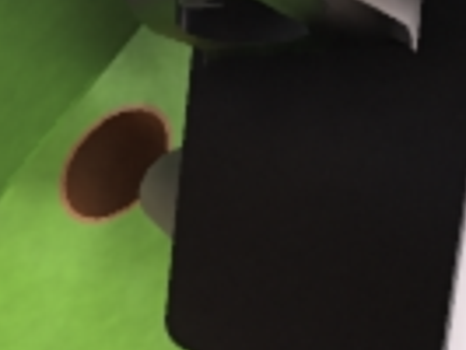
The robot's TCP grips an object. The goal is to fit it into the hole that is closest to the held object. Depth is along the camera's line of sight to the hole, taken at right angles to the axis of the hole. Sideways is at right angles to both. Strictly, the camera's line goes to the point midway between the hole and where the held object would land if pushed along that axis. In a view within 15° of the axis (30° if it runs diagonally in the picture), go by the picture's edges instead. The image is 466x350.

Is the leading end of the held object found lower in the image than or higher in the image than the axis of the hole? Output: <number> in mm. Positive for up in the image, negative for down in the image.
2.5
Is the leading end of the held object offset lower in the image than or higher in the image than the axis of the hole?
Higher
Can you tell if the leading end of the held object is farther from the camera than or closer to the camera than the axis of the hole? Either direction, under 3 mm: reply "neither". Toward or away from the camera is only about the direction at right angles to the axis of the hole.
neither
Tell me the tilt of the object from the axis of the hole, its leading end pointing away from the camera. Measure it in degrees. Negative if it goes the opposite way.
5
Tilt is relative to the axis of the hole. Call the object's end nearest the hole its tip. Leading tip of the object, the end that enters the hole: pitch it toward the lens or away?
Toward the lens
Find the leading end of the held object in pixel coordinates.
(175, 180)
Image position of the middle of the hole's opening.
(117, 166)
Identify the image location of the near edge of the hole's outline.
(81, 141)
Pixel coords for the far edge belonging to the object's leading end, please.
(198, 198)
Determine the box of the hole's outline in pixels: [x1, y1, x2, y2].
[64, 109, 167, 218]
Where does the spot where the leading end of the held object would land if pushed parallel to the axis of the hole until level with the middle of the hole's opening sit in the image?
(134, 153)
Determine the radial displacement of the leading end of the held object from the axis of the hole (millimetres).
2.7 mm
